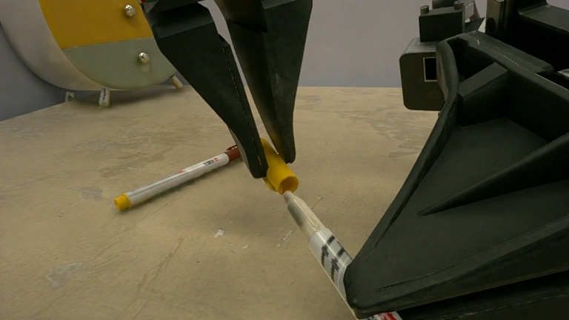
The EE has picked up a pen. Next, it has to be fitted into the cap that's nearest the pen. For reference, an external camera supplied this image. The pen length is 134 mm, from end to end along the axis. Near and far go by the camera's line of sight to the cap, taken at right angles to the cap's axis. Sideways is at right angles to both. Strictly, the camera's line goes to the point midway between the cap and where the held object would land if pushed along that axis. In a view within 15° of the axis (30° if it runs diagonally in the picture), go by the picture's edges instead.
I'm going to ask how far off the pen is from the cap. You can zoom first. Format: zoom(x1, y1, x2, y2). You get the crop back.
zoom(240, 140, 340, 240)
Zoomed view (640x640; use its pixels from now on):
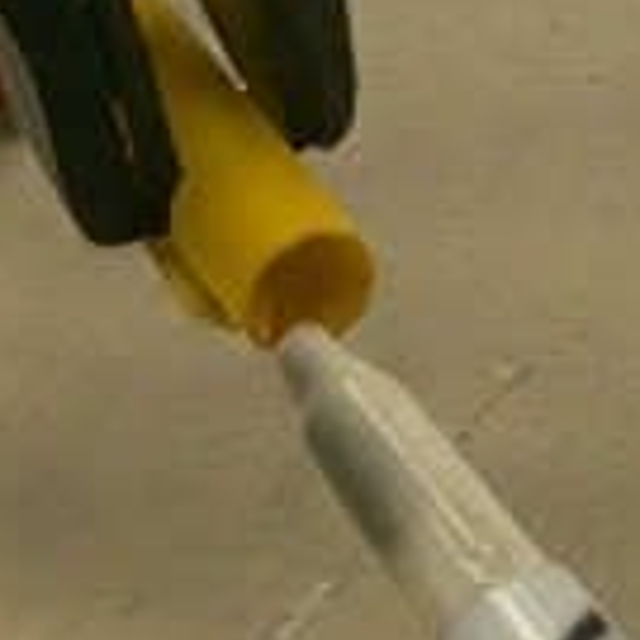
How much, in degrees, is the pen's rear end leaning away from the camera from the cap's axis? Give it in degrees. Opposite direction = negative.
0
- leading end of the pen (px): [276, 314]
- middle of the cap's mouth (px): [309, 293]
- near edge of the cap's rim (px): [280, 253]
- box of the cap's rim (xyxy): [250, 237, 368, 348]
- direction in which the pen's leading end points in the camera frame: [-0.40, -0.46, 0.79]
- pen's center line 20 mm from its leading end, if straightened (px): [401, 485]
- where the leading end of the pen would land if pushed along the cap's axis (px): [271, 308]
